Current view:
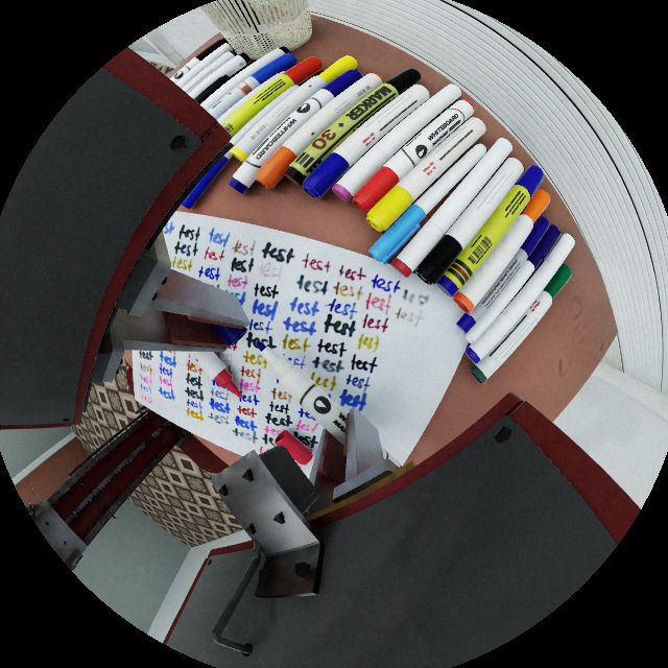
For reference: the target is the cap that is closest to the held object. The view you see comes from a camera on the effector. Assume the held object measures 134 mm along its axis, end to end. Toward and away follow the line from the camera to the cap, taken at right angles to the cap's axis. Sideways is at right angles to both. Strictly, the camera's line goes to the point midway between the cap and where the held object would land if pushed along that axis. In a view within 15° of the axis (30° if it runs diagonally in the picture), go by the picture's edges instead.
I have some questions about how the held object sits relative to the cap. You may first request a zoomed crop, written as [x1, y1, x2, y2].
[190, 280, 300, 390]
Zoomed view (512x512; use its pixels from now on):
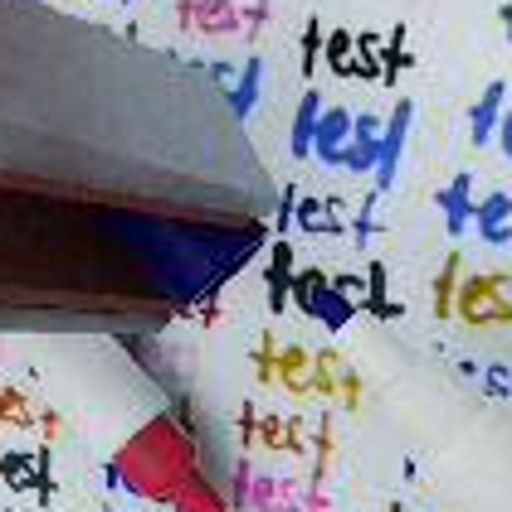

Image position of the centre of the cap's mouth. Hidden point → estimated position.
(229, 272)

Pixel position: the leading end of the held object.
(311, 284)

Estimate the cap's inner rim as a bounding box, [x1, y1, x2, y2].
[193, 238, 266, 306]

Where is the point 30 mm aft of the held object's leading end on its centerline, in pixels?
(471, 451)

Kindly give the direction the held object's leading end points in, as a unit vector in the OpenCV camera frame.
[-0.68, -0.73, -0.08]

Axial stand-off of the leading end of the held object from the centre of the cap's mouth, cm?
0.92 cm

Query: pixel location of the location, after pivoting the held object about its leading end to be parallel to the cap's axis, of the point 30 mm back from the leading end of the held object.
(469, 450)

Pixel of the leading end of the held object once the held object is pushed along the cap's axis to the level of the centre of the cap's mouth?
(264, 233)

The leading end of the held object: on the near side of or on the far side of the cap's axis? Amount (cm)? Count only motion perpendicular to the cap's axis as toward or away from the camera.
Can't tell exactly from this view: somewhere between 2.50 cm to the near side and 0.10 cm to the far side. A closer look or another angle would help.

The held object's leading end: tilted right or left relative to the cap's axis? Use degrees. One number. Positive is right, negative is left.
0

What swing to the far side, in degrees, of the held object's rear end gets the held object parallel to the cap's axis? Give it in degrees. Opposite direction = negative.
4

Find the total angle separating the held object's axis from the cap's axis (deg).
4°
